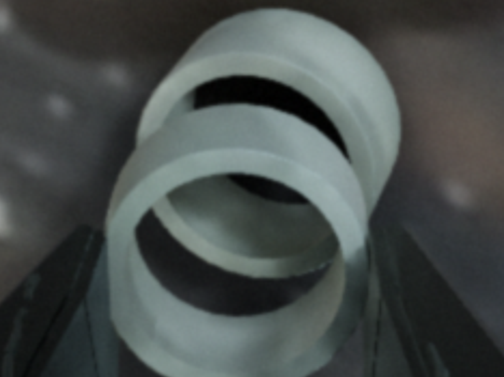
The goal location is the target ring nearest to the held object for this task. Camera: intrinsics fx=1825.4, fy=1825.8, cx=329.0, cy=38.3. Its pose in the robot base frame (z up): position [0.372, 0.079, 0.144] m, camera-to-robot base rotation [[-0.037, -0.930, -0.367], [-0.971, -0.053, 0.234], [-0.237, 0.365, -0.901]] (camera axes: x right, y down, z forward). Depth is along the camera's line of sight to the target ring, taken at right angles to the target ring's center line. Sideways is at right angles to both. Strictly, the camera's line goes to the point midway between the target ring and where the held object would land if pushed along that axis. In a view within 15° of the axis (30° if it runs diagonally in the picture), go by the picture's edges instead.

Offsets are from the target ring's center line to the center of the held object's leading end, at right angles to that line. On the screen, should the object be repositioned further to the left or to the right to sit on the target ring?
It should be repositioned further to the left.

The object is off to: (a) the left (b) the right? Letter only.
b

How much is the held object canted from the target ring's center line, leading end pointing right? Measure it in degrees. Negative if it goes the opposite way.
-11

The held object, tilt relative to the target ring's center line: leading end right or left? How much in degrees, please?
Left, 11°

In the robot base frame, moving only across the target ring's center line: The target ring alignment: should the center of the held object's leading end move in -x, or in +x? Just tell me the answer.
+x

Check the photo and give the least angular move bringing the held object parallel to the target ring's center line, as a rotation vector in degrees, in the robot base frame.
[-15, -3, 0]

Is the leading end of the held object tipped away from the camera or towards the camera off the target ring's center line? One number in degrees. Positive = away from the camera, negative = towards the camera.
10

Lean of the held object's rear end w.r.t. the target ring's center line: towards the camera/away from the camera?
Towards

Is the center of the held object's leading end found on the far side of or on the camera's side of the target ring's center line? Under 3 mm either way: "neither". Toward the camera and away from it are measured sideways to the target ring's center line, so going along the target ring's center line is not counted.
neither

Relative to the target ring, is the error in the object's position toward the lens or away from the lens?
Away from the lens

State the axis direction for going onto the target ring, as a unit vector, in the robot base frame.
[0.00, 0.00, -1.00]

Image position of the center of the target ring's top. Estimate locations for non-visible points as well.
[253, 169]

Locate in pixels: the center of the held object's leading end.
[238, 222]

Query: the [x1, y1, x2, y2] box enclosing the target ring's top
[134, 52, 374, 279]

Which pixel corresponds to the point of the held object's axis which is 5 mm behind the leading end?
[236, 249]

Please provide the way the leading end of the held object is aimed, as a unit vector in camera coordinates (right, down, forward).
[-0.02, -0.32, 0.95]

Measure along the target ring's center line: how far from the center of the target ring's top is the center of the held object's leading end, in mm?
5.1 mm

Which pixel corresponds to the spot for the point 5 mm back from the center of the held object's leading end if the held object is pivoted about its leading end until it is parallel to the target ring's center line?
[220, 251]

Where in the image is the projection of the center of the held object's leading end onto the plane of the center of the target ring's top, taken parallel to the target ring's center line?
[255, 195]
